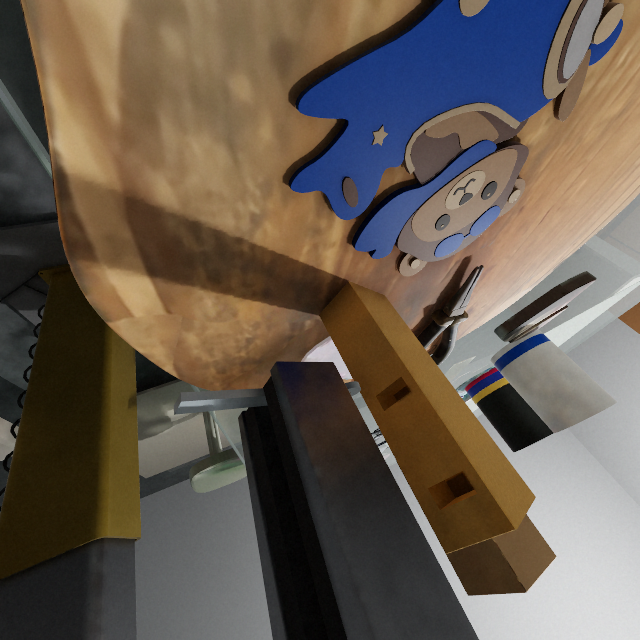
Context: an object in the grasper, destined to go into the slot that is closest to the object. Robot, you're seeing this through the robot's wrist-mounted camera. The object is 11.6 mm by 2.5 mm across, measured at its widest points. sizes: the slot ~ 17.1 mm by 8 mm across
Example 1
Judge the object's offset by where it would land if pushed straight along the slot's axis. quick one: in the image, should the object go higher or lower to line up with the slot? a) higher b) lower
b
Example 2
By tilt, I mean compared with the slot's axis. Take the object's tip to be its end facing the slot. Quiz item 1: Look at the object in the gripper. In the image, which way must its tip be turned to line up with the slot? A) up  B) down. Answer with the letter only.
B
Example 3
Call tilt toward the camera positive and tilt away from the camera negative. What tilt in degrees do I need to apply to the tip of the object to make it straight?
-8°
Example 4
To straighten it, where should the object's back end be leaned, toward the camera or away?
It should be leaned toward the camera.
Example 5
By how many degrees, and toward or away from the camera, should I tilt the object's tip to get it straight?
8 degrees, away from the camera.
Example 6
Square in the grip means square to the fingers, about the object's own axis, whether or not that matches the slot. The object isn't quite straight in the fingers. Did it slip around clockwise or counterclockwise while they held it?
It slipped around clockwise, 6 degrees.
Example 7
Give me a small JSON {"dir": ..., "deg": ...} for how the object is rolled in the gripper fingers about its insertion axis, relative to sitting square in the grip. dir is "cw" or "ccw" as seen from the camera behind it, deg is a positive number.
{"dir": "cw", "deg": 6}
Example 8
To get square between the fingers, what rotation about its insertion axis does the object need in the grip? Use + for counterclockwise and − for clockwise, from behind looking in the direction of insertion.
6°
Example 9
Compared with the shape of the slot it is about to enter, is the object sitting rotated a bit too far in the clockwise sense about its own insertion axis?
Yes
